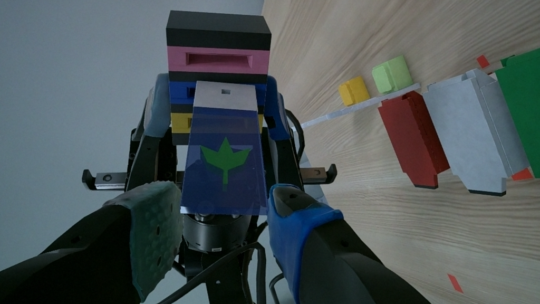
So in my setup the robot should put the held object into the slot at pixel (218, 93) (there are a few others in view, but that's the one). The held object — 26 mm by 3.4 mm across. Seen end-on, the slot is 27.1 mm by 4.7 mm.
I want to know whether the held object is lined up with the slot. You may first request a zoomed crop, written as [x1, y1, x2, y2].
[120, 50, 350, 280]
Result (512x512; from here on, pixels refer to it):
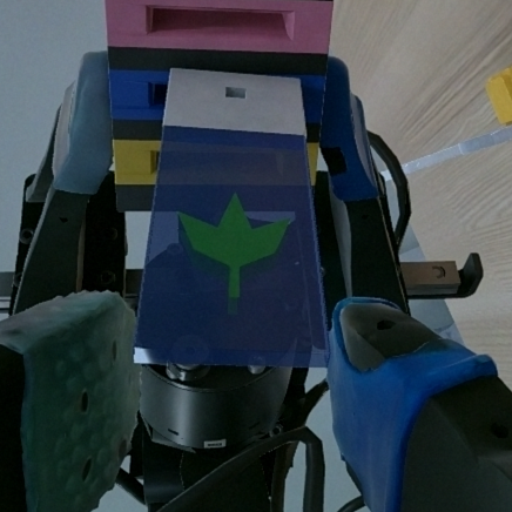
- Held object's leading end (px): [235, 79]
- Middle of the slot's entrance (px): [219, 97]
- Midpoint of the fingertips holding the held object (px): [240, 299]
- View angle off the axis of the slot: 27 deg
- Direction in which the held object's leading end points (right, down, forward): [-0.09, -0.62, 0.78]
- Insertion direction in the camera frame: [-0.14, -0.58, 0.80]
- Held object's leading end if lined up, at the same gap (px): [219, 100]
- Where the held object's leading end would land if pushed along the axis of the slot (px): [235, 76]
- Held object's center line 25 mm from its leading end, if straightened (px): [242, 140]

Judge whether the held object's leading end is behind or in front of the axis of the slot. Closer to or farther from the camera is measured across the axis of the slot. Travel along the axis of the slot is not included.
In front

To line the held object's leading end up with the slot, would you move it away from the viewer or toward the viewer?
Away

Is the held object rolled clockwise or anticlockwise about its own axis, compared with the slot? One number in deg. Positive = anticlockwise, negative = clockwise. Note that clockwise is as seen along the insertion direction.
-2

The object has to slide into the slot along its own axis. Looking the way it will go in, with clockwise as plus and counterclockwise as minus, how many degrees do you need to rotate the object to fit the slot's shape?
-2°

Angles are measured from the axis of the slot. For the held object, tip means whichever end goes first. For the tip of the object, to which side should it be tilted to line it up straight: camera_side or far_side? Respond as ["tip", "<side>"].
["tip", "far_side"]

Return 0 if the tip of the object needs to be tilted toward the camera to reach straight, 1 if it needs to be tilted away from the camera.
1

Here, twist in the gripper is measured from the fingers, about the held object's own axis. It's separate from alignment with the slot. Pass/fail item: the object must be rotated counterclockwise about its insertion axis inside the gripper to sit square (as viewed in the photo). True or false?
True

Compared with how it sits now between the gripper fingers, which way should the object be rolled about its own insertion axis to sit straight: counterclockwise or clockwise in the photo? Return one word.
counterclockwise

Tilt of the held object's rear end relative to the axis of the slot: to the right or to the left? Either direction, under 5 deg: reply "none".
none

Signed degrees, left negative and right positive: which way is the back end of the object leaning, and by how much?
-3°
